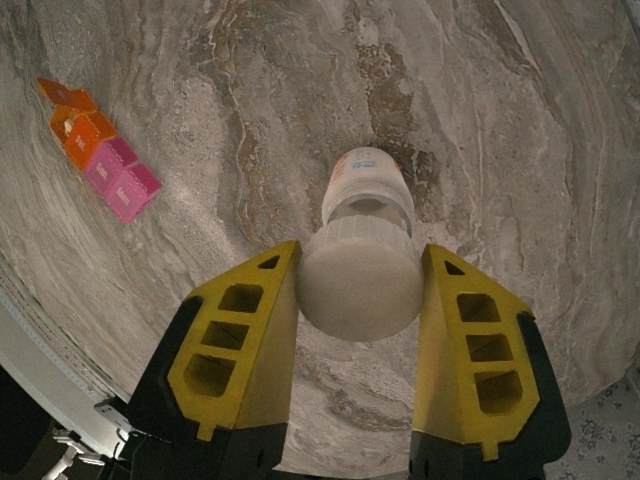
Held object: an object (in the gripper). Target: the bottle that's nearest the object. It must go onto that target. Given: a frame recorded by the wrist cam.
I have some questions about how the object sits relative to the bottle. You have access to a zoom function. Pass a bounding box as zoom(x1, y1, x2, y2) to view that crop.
zoom(270, 130, 470, 330)
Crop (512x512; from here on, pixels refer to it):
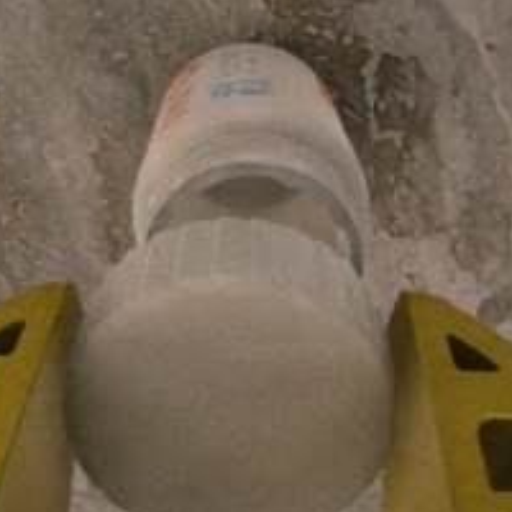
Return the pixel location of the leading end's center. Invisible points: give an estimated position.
(232, 359)
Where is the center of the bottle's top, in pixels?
(253, 268)
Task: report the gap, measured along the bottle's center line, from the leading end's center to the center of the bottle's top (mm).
23
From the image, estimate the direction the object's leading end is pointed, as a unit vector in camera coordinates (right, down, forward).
[0.14, -0.46, 0.88]
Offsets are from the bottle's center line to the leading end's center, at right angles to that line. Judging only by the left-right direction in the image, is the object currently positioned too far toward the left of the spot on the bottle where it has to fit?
Yes
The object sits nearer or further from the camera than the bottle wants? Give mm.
Further, 2 mm.
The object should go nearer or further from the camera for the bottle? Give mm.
Nearer, 2 mm.
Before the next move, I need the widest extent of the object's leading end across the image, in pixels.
305
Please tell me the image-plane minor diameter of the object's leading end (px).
257
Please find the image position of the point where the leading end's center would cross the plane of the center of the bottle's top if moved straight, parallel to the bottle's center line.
(234, 279)
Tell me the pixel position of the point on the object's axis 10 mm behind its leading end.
(230, 402)
